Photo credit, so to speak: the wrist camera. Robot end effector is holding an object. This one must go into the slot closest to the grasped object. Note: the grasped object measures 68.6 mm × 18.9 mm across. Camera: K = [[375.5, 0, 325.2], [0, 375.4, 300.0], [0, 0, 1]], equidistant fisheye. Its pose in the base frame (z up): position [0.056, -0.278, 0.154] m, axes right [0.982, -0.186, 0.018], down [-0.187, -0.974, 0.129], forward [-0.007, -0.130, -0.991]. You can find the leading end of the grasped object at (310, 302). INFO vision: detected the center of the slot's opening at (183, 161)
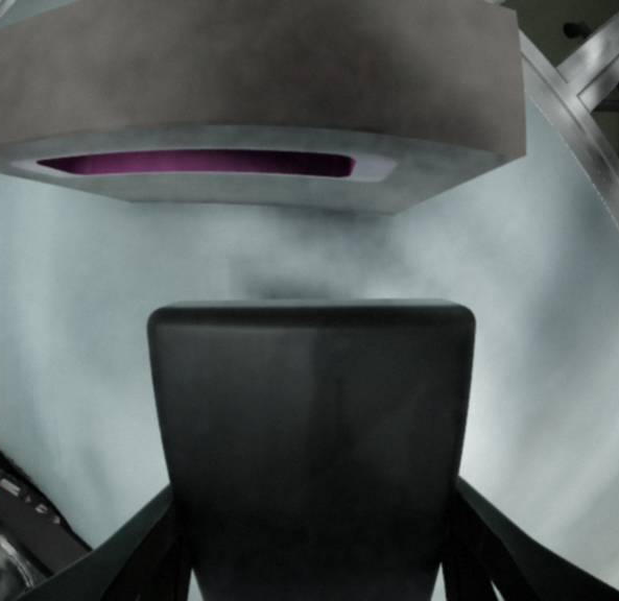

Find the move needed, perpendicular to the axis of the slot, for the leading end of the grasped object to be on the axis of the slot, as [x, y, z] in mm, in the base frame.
[-27.5, 7.4, 3.9]
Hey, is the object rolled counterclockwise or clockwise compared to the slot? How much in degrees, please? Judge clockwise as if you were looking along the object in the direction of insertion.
0°
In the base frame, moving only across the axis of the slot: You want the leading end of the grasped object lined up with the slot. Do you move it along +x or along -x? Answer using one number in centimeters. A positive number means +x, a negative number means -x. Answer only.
-2.75
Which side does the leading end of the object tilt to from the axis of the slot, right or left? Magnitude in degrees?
5° left
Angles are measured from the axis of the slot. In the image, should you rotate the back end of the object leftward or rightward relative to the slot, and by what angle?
Leftward, 5°
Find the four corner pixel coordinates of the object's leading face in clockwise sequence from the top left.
(144, 309), (174, 298), (449, 296), (477, 306)
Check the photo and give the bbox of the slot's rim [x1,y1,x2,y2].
[28, 156, 358, 178]
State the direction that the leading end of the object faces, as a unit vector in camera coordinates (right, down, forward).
[-0.01, -0.99, -0.13]
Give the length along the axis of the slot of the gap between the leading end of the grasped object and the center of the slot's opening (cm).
2.78
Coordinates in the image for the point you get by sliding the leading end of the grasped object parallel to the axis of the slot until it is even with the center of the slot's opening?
(320, 170)
